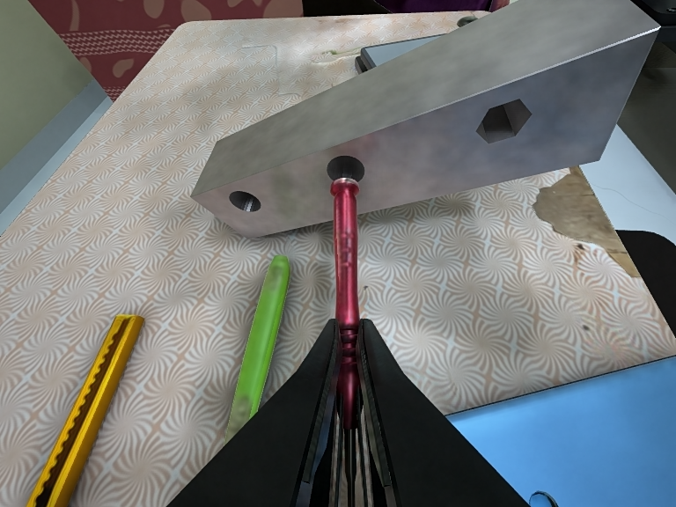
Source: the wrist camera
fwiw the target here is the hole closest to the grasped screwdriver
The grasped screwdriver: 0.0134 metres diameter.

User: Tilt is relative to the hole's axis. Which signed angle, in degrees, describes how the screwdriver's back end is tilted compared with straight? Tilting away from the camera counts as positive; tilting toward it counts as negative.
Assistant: +6°
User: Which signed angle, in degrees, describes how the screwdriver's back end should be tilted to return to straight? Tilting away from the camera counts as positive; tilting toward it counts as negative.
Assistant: -6°
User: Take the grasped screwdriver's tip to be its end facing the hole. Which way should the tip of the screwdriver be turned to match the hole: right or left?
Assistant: Right
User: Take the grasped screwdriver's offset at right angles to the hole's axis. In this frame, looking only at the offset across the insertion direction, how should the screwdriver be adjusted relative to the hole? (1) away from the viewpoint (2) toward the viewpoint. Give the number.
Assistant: 2
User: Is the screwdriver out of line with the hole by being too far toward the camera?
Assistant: No
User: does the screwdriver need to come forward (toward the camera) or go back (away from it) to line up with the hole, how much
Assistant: forward, 2.0 mm
